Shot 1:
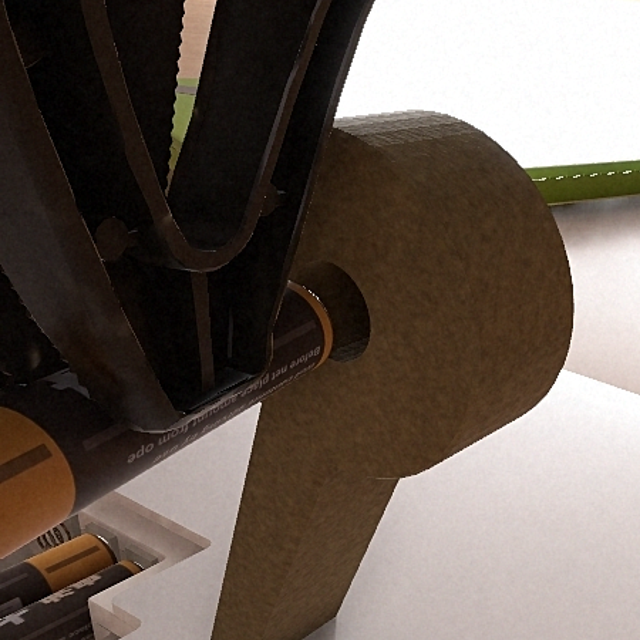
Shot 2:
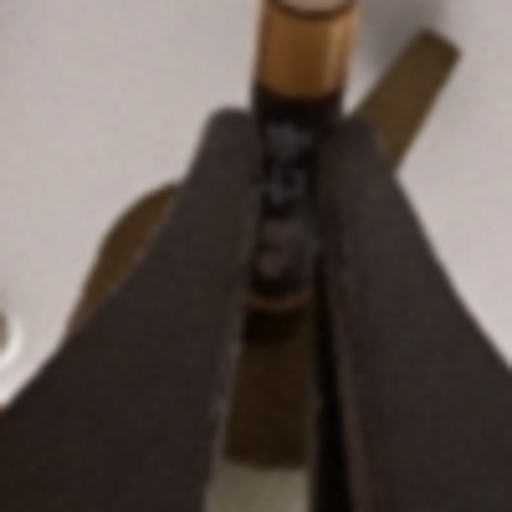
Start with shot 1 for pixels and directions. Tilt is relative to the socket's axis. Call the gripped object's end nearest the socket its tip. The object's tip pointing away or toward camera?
away

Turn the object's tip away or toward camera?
toward

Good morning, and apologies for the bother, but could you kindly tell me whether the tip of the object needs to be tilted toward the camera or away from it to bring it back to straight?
Toward

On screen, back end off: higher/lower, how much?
Lower, 6.5°

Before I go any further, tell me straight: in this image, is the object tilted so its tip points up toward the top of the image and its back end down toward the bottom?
Yes
